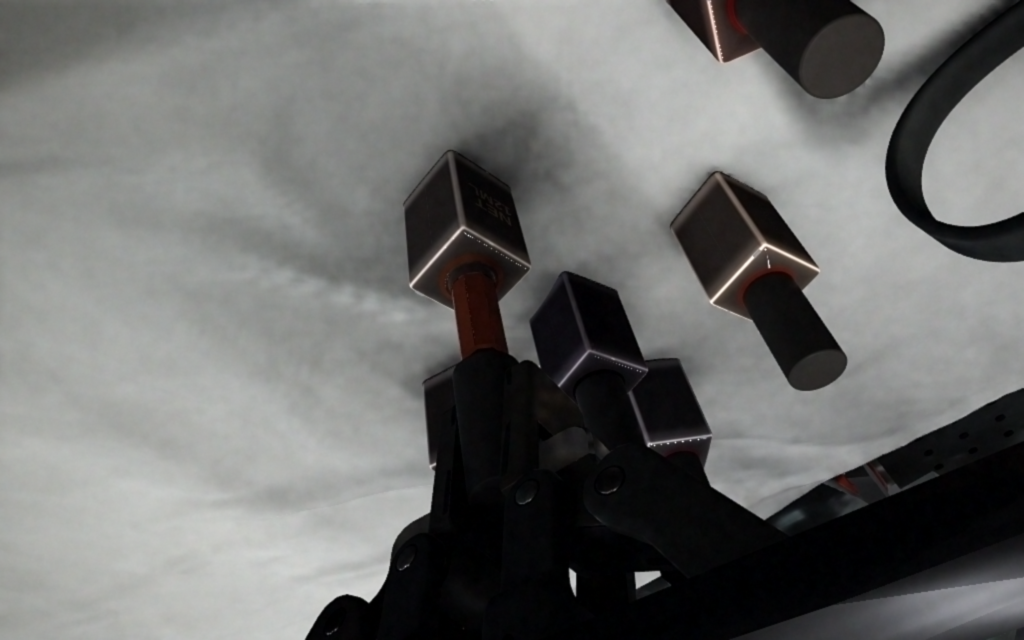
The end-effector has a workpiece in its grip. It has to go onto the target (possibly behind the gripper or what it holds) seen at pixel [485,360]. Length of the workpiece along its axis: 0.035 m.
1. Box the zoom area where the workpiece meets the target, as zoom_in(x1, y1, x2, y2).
zoom_in(400, 260, 580, 440)
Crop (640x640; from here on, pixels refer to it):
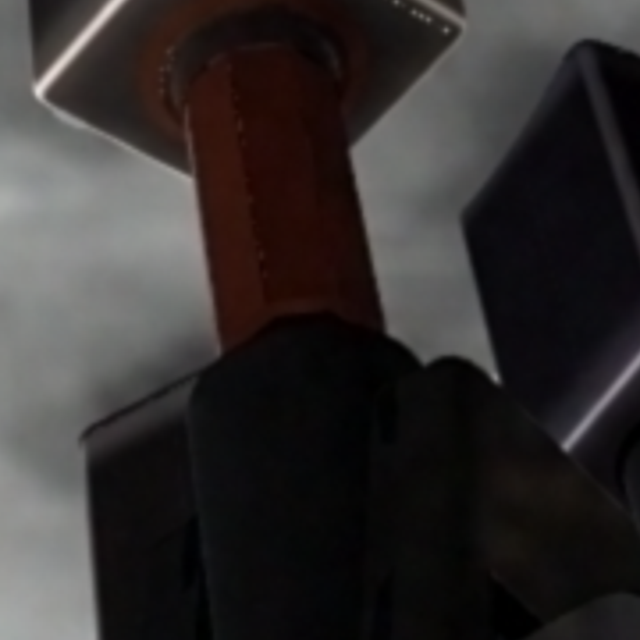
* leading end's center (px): (308, 402)
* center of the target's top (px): (303, 358)
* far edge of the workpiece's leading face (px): (321, 478)
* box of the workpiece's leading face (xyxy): [185, 318, 429, 480]
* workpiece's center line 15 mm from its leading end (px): (337, 576)
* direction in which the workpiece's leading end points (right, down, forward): [-0.15, -0.70, 0.70]
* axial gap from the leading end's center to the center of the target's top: 7.1 mm
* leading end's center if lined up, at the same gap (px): (315, 430)
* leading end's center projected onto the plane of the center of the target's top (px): (295, 330)
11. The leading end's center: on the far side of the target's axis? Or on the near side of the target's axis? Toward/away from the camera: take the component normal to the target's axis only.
near side
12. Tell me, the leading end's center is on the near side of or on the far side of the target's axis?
near side
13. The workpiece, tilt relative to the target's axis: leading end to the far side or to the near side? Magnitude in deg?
near side, 2.7 degrees
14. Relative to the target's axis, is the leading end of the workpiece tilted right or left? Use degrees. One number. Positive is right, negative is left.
0.0
